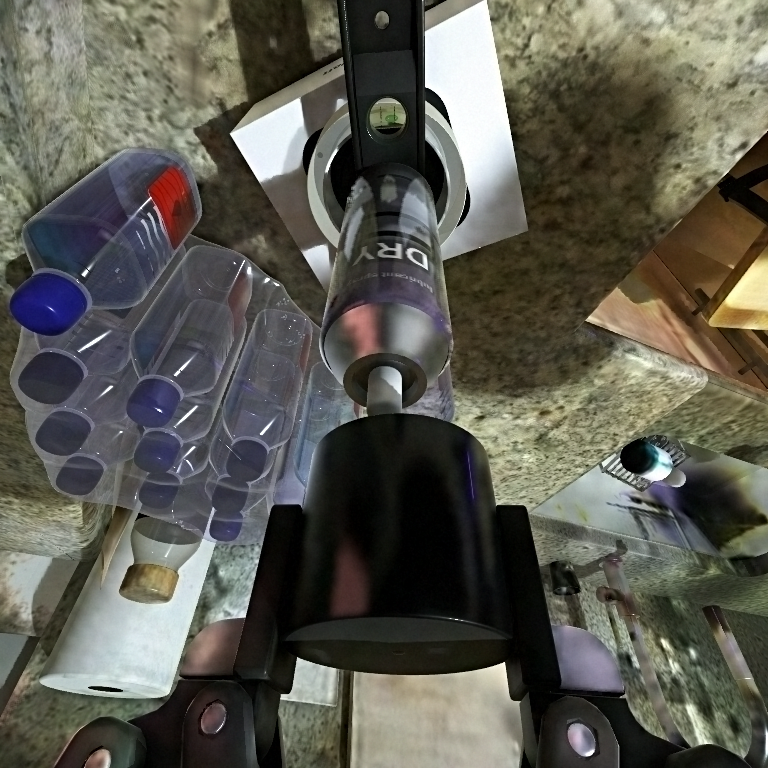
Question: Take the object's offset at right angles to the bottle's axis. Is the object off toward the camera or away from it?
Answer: toward

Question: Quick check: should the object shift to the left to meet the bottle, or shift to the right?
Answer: It should shift to the left.

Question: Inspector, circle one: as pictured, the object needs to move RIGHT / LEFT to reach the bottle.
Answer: Left
